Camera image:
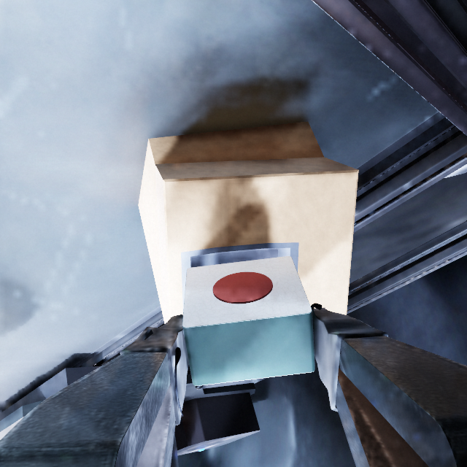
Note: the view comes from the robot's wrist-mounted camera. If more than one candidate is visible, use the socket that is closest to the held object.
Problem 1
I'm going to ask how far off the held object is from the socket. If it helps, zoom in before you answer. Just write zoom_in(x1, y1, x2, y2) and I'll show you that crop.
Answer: zoom_in(120, 200, 340, 420)
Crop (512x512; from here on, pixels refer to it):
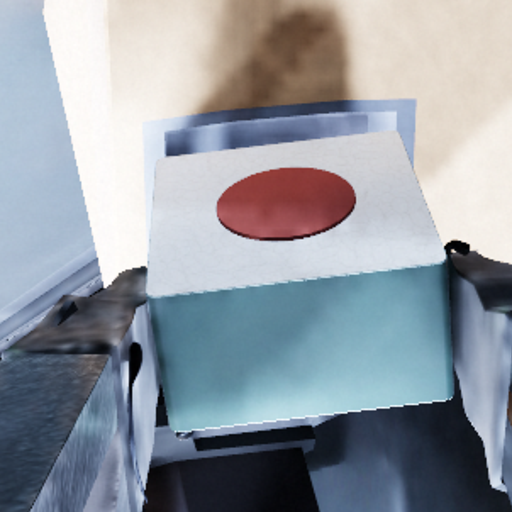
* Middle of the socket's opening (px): x=283, y=184
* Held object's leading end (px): x=284, y=203
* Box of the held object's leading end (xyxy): [155, 129, 406, 273]
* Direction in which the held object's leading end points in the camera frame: [-0.05, -0.39, 0.92]
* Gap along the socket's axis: 6.3 mm
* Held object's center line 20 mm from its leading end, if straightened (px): x=322, y=264

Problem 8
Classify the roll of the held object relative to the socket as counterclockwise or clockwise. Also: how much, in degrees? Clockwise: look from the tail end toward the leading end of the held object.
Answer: 7 degrees counterclockwise

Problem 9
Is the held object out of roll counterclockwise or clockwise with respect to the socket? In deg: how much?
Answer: 7 degrees counterclockwise

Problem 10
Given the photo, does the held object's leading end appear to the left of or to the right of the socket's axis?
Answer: Left

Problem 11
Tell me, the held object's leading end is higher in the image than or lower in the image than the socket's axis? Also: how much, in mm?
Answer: 0.3 mm lower

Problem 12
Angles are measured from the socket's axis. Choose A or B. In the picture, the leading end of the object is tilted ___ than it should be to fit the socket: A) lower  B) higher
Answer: B

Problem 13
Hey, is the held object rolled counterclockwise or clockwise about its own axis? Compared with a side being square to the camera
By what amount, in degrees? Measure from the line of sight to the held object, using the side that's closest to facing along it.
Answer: 1 degree clockwise

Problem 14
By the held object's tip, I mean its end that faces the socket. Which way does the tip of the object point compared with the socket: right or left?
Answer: Right

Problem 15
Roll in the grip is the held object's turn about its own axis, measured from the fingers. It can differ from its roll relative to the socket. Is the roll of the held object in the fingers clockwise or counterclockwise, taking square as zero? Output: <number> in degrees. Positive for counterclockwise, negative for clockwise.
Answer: 5
